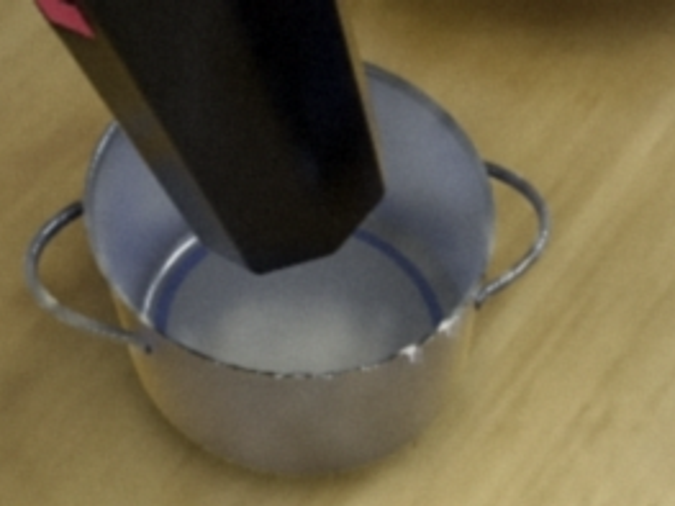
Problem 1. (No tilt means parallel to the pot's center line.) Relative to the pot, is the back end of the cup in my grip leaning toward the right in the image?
No

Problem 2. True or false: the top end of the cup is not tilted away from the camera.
False

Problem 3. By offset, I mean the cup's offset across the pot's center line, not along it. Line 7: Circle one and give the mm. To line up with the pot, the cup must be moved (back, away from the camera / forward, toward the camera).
Back, away from the camera, 9.8 mm

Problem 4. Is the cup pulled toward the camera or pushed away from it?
pulled

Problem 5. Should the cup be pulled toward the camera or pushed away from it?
pushed
